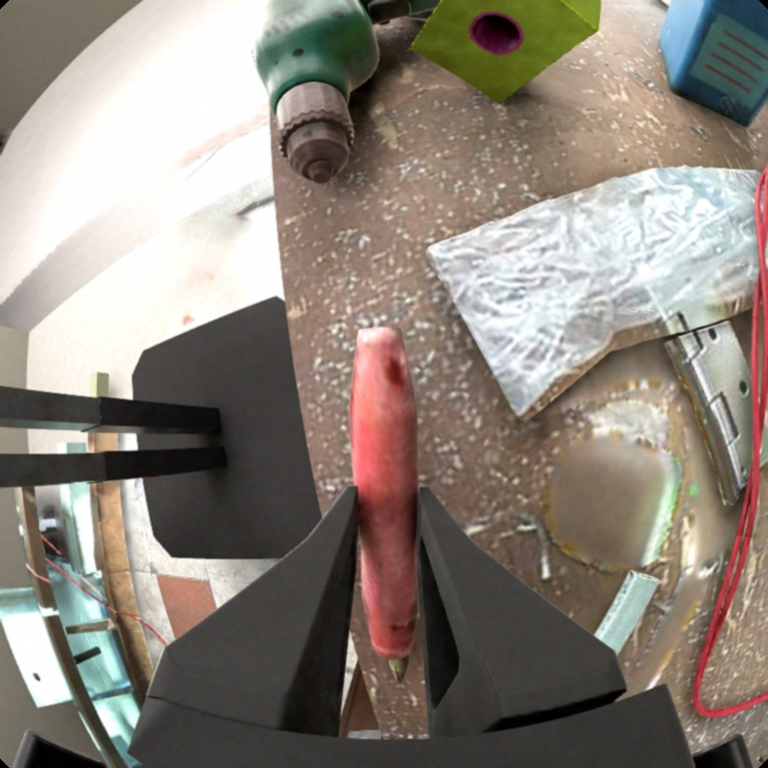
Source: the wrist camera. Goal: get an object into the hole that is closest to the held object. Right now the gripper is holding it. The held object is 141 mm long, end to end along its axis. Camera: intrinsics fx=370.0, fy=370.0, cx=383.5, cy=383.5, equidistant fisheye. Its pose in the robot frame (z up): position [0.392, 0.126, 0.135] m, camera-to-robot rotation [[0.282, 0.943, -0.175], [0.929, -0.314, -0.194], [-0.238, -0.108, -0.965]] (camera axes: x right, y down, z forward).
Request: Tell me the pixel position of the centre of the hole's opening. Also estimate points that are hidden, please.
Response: [495, 33]
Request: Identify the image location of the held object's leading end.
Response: [379, 329]
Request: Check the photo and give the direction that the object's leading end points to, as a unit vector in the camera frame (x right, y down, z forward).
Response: [-0.03, -1.00, -0.05]
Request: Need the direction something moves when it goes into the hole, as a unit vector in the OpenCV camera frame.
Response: [0.37, -0.93, 0.01]
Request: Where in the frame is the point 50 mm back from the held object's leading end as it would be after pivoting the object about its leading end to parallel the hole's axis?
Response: [316, 486]
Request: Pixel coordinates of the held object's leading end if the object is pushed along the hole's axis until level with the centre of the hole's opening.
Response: [503, 45]
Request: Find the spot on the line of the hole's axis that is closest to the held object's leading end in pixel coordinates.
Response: [363, 321]
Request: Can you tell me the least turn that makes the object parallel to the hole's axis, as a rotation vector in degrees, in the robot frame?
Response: [-6, -7, -22]
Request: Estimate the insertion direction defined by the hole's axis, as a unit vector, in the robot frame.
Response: [-0.77, 0.64, 0.00]
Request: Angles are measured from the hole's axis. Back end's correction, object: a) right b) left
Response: b
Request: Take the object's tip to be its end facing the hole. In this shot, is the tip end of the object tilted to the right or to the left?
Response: It's tilted to the left.
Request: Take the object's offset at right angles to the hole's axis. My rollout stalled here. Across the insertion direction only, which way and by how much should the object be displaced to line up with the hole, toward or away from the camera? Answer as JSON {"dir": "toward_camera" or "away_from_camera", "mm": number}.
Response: {"dir": "toward_camera", "mm": 4.4}
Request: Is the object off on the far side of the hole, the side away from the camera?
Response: Yes
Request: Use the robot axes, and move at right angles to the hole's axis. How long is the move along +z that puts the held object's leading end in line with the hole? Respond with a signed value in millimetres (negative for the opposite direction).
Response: 5.9
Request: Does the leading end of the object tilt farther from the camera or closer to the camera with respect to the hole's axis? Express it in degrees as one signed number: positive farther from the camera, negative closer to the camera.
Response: -1.4
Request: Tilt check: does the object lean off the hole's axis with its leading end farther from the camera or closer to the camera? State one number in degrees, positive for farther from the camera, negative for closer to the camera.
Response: -1.4
